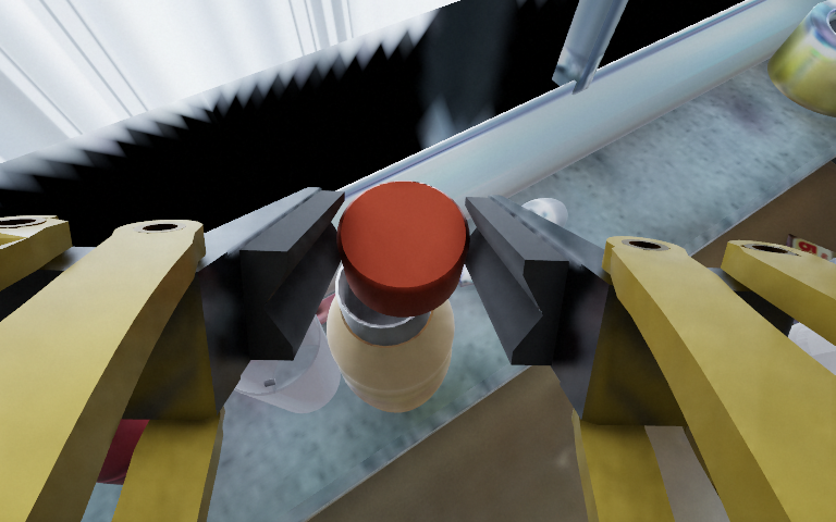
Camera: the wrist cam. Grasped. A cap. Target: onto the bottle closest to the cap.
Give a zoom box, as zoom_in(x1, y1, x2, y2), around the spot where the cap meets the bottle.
zoom_in(290, 140, 530, 380)
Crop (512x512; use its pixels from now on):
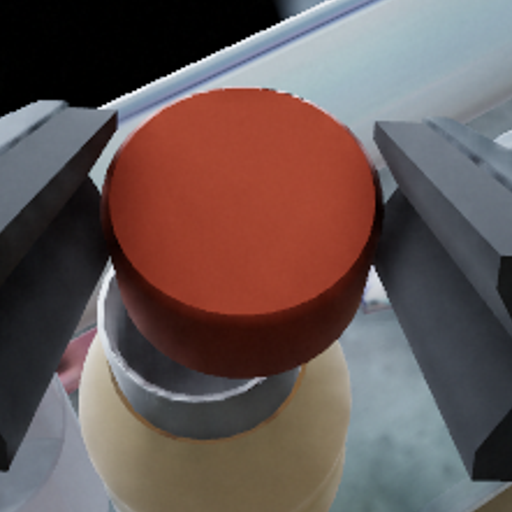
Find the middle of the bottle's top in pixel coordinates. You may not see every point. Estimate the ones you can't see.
(202, 306)
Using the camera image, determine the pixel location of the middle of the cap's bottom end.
(242, 259)
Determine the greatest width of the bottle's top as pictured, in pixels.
211 px
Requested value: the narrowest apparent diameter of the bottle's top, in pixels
189 px
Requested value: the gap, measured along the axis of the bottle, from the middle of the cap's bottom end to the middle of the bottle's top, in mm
12.1 mm
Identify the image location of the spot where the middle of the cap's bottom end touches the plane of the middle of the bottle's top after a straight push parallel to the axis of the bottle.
(243, 293)
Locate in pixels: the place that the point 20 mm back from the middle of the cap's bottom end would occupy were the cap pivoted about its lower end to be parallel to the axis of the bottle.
(240, 191)
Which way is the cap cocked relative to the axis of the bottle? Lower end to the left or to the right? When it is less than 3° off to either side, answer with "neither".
neither
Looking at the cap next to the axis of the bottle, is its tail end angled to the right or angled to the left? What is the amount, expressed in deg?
Right, 1°
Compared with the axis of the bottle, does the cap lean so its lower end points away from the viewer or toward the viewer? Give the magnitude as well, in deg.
Away, 1°
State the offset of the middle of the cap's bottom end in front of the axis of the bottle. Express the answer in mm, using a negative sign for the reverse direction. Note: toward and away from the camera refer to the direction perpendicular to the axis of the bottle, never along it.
-1.7
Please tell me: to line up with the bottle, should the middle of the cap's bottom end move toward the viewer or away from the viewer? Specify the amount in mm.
Toward, 1.7 mm
